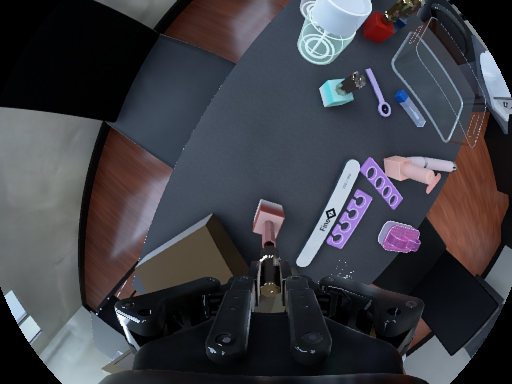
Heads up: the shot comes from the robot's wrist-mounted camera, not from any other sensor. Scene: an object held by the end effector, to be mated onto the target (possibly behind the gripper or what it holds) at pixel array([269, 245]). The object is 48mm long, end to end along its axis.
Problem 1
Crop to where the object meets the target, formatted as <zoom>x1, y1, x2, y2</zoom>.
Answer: <zoom>200, 210, 300, 310</zoom>
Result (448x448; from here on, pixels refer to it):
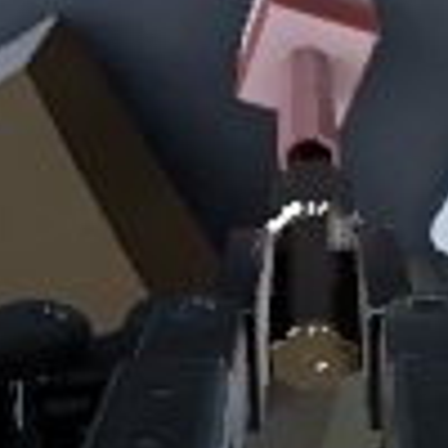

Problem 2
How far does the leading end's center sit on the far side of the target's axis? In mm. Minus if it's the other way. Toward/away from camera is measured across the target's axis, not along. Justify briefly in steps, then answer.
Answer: Leading end at (312, 191), target at (309, 159)
Gap along the axis ≈ 7.9 mm
Pushed straight on, it lands at (311, 170)
Its miss has a component of 11.1 px further from the camera
Scale that way ≈ 3.95 px/mm
Offset = 11.1 / 3.95 = 2.8 mm
Final answer: 2.8

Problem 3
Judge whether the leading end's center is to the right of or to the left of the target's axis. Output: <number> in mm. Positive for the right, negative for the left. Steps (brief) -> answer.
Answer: Leading end at (312, 191), target at (309, 159)
Gap along the axis ≈ 7.9 mm
Pushed straight on, it lands at (311, 170)
Its miss has a component of 2.4 px to the right
Scale that way ≈ 4.75 px/mm
Offset = 2.4 / 4.75 = 0.5 mm
Final answer: 0.5

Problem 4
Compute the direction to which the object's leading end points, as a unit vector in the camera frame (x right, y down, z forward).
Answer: [0.05, -0.29, 0.96]

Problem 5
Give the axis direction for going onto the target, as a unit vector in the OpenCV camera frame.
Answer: [0.05, -0.27, 0.96]

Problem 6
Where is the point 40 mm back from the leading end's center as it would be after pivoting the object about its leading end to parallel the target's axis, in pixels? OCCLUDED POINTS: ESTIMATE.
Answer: (315, 325)
